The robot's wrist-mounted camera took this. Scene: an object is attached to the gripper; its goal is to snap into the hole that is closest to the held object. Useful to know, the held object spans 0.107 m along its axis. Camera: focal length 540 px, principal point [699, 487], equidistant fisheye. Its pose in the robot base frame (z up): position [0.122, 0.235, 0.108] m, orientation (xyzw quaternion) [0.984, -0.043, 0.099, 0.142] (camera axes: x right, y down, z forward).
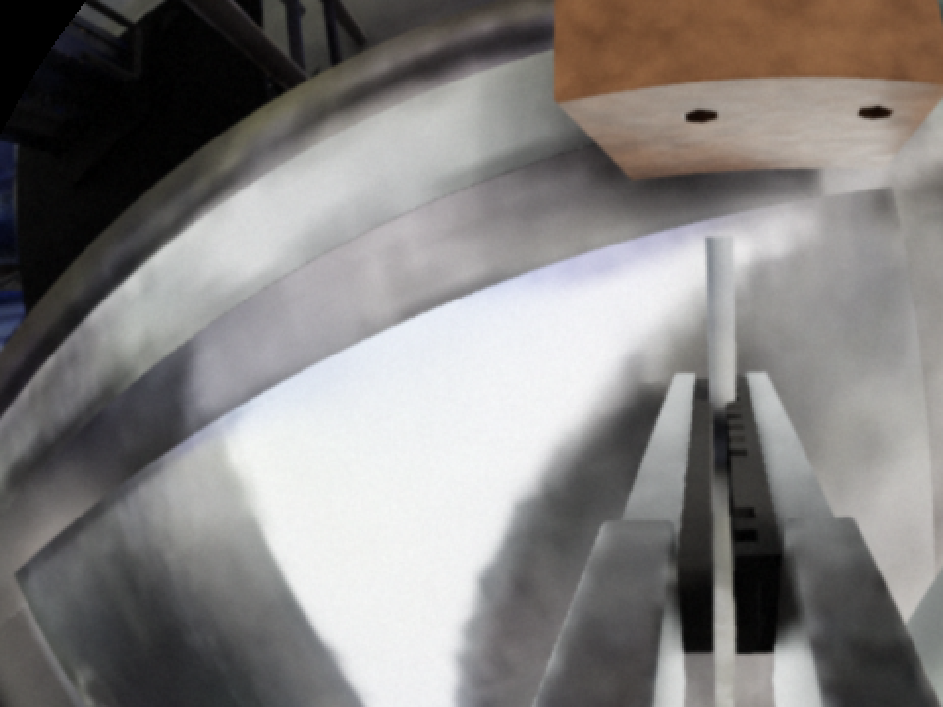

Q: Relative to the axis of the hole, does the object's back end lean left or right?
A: Left

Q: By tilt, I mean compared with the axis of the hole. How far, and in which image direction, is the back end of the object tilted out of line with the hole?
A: 2° to the left

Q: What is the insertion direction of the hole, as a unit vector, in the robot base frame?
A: [0.00, 1.00, 0.00]

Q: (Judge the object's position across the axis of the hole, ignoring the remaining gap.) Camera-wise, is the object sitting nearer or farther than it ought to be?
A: farther

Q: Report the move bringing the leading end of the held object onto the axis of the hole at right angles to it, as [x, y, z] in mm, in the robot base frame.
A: [-2.0, 0.0, 1.5]

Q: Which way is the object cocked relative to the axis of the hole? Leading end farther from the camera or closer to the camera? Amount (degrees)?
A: 10° closer

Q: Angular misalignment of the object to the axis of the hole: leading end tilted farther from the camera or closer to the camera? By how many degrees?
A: 10° closer

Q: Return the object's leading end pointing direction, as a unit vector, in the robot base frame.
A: [-0.01, 0.98, 0.18]

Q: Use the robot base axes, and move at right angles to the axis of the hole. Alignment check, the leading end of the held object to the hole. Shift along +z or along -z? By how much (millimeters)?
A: 1.5 mm +z

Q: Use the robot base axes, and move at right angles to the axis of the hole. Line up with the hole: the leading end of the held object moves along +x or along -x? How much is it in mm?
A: 2.0 mm -x

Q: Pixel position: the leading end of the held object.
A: [719, 236]

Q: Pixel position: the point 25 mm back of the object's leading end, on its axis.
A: [722, 401]

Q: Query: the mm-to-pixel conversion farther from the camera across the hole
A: 2.5

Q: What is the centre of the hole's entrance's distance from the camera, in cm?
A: 8.2 cm

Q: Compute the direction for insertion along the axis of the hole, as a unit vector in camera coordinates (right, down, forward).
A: [-0.06, -0.96, -0.29]

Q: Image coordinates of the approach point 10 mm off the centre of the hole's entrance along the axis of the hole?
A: [704, 179]

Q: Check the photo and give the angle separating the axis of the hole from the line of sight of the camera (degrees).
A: 67

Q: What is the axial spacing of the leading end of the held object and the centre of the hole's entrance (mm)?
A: 18.2

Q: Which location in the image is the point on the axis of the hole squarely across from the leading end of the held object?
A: [708, 234]

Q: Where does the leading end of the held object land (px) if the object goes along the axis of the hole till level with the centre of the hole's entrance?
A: [711, 120]
